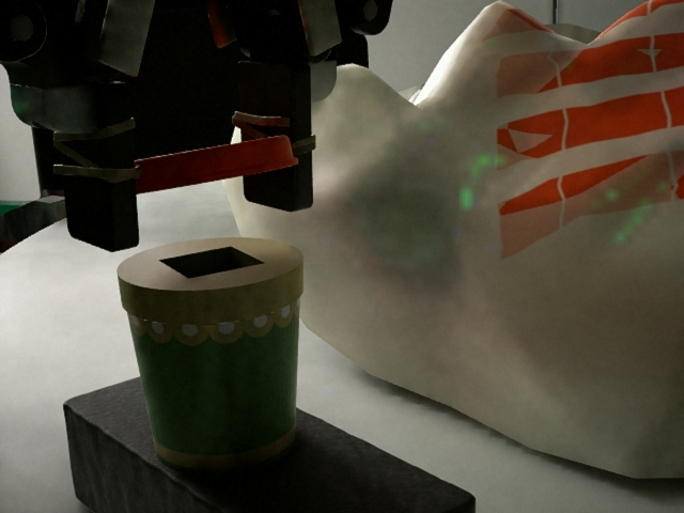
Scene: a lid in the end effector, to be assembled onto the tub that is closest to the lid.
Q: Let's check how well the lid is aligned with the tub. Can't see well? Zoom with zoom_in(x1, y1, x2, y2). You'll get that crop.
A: zoom_in(0, 20, 360, 380)
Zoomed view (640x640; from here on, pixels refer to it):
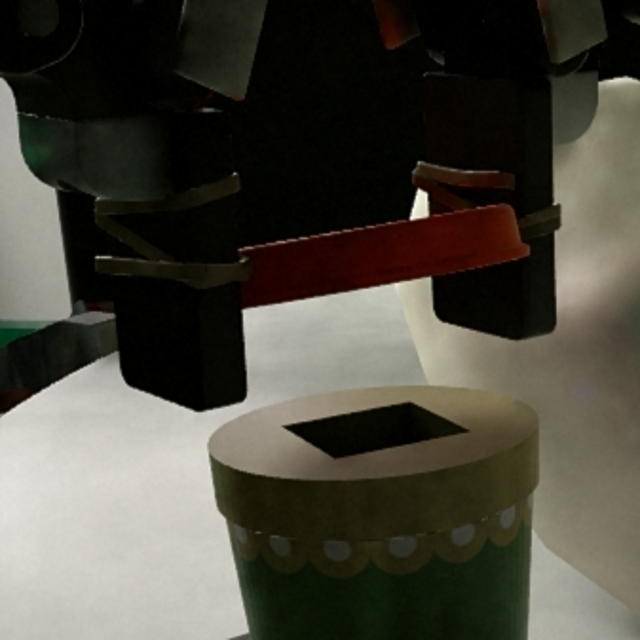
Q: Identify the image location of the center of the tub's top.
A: [374, 427]
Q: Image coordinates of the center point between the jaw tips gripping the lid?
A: [347, 377]
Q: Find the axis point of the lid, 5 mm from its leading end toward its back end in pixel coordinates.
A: [341, 250]
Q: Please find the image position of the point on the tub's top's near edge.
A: [379, 477]
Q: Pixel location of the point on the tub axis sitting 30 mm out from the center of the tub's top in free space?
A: [355, 217]
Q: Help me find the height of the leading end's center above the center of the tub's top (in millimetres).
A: 20
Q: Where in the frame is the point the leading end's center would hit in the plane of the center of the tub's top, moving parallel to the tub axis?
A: [360, 421]
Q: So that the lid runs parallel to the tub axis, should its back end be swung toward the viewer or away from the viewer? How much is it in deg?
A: 10° toward
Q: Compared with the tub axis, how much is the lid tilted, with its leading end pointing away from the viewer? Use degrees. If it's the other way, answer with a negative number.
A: -10
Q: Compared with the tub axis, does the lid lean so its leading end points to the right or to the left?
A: Right
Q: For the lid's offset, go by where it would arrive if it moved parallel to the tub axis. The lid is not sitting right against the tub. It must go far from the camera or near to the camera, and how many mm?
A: Near to the camera, by 4 mm.
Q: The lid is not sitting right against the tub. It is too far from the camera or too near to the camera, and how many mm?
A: Too far from the camera, by 4 mm.
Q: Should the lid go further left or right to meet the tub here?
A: right
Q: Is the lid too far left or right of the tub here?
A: left
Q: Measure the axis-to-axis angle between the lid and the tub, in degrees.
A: 12
